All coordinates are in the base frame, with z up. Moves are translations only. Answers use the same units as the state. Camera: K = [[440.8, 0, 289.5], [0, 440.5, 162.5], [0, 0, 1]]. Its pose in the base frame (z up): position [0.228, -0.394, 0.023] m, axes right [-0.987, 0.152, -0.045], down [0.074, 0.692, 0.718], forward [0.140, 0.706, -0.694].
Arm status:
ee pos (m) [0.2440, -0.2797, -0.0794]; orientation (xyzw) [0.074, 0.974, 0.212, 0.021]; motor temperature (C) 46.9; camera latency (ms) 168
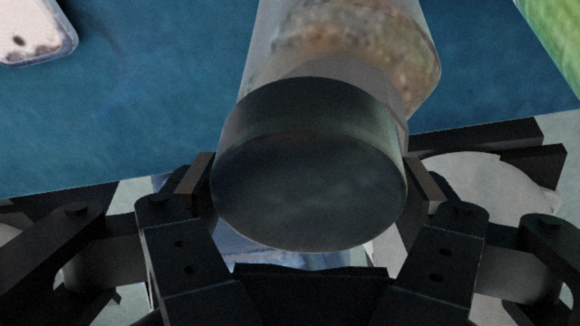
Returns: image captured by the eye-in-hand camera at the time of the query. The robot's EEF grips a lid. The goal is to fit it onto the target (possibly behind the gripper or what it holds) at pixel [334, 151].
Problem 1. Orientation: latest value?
[0.074, 0.974, 0.212, 0.021]

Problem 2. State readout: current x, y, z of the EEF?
[0.2440, -0.2797, -0.0794]

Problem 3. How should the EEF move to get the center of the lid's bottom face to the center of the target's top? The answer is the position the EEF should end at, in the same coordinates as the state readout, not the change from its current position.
[0.2355, -0.2708, -0.0861]

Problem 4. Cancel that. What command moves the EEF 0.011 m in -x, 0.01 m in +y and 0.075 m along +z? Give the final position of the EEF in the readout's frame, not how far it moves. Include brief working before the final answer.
Now at [0.2440, -0.2797, -0.0794]
Move by [-0.0110, 0.0100, 0.0750]
x: 0.2440 - 0.0110 = 0.2330
y: -0.2797 + 0.0100 = -0.2697
z: -0.0794 + 0.0750 = -0.0044
Answer: [0.2330, -0.2697, -0.0044]
